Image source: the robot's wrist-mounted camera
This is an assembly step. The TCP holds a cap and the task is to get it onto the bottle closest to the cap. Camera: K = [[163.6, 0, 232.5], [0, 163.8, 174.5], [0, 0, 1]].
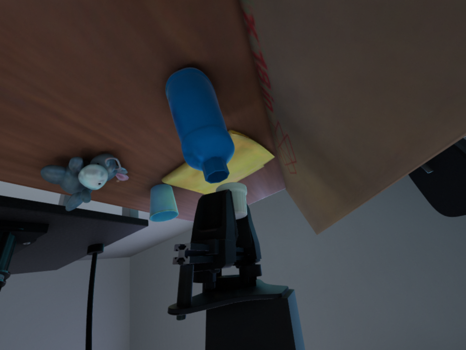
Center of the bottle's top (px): (217, 176)
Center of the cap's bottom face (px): (231, 188)
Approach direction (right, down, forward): [-0.30, -0.82, 0.48]
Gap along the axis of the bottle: 9.9 mm
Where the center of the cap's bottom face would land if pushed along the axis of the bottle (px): (227, 178)
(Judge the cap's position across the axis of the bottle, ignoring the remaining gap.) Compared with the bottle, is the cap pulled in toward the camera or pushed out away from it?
Pushed out
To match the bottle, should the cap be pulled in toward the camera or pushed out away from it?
Pulled in
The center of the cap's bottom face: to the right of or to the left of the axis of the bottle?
Right
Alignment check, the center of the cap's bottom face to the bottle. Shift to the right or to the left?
Left
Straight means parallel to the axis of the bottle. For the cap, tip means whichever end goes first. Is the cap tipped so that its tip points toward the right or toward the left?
Its tip points toward the right.
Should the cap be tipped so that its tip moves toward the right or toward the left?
Its tip should move toward the left.
